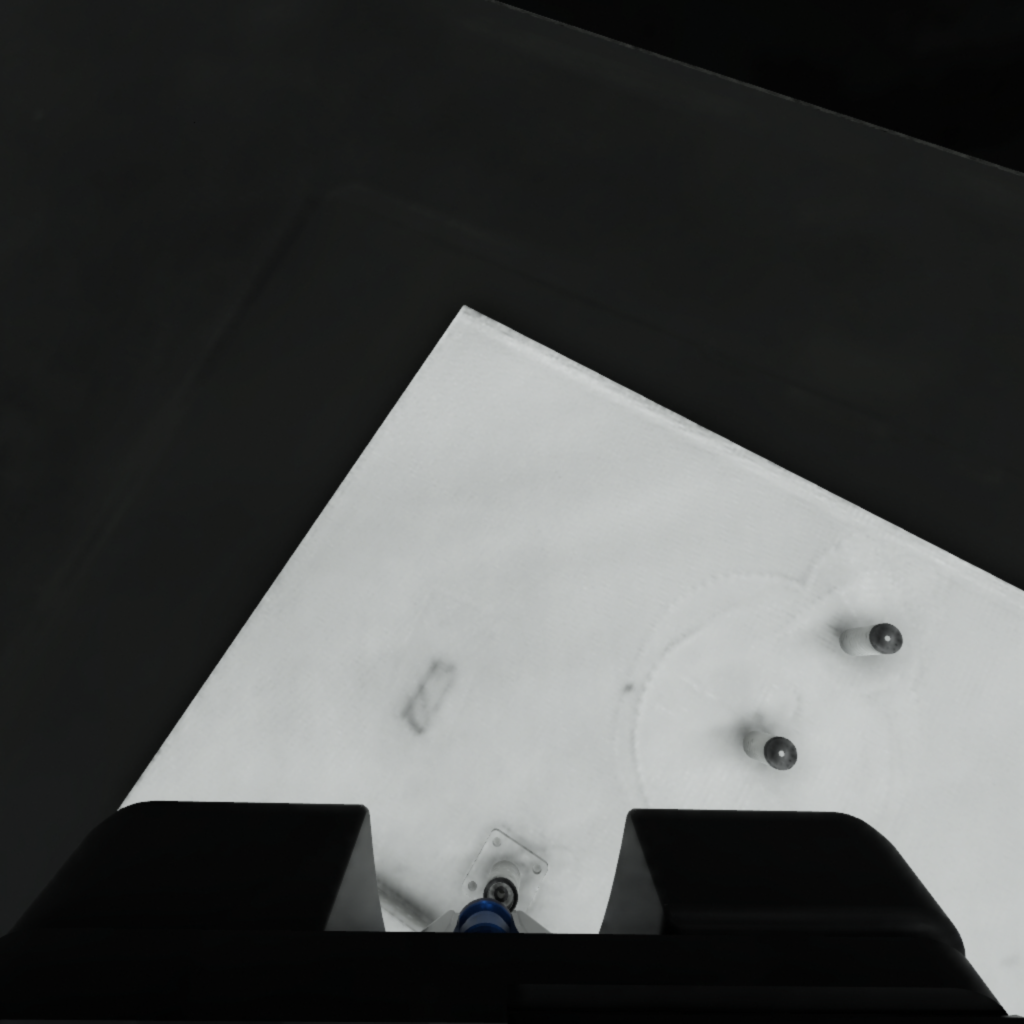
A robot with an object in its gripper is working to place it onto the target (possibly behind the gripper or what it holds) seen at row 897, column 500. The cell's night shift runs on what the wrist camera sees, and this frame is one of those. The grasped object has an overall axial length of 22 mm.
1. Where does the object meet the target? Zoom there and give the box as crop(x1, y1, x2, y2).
crop(410, 850, 570, 1010)
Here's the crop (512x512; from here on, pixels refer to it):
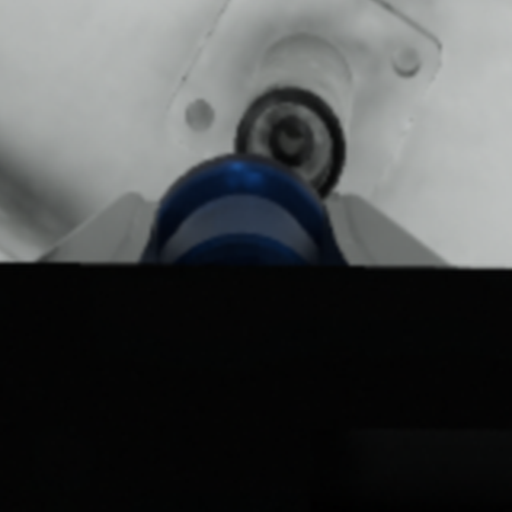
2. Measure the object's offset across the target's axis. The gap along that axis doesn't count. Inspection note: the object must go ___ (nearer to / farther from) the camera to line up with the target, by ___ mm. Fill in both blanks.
Nearer to, 6.7 mm
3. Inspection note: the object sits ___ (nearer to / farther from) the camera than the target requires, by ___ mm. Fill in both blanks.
Farther from, 6.7 mm
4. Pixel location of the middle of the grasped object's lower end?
(239, 262)
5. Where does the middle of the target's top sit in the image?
(289, 151)
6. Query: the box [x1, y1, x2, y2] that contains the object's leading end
[139, 150, 339, 377]
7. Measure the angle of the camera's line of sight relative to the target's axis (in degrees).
17°
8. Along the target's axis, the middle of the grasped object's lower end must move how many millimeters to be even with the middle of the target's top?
3.6 mm
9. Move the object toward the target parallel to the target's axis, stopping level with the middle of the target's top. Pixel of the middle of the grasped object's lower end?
(244, 243)
